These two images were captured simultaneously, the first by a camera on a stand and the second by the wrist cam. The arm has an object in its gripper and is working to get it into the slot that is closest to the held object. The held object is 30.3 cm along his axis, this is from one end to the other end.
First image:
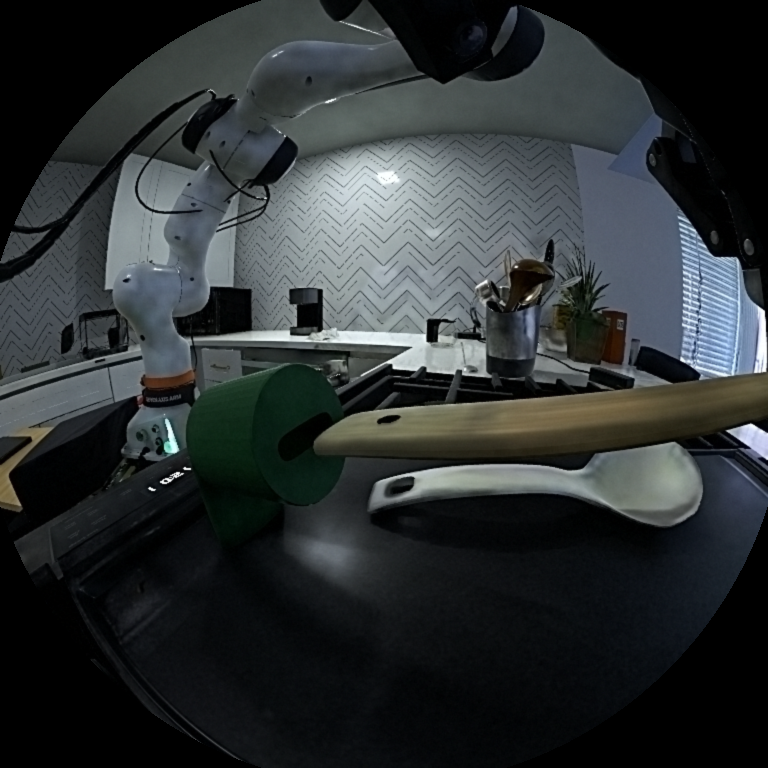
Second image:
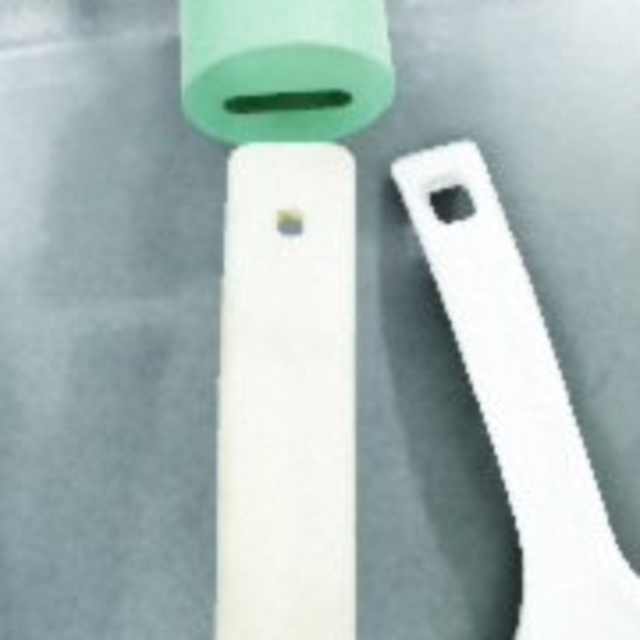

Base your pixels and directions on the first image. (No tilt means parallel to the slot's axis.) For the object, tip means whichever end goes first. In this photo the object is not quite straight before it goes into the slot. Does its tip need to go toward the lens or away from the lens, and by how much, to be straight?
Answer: Toward the lens, 3.6°
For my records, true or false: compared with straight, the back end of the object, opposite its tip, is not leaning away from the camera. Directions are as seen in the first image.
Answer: True
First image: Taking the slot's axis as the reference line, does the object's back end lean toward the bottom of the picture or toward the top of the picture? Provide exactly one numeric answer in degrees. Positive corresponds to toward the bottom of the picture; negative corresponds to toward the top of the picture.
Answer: 2.2
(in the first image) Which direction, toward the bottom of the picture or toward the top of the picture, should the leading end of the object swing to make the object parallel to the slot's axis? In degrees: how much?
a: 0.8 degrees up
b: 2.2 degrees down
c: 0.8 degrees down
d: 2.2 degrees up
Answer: b
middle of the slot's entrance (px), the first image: (308,434)
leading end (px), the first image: (337,432)
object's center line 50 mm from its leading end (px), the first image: (517,423)
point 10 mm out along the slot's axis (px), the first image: (333,432)
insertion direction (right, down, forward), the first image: [-0.90, 0.14, 0.41]
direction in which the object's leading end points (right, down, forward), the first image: [-0.87, 0.11, 0.47]
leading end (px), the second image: (291,148)
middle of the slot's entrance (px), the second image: (287,101)
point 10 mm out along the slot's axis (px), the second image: (290,142)
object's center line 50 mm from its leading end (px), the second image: (290,387)
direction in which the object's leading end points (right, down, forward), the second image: [0.04, -0.92, 0.40]
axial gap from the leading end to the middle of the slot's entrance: 11.4 mm
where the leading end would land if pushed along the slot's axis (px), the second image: (287,101)
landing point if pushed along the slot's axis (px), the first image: (308,433)
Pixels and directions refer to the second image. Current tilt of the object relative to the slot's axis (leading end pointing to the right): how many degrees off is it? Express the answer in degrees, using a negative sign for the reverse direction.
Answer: 4.2
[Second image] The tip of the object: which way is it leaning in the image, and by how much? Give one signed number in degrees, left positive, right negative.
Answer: -4.2°
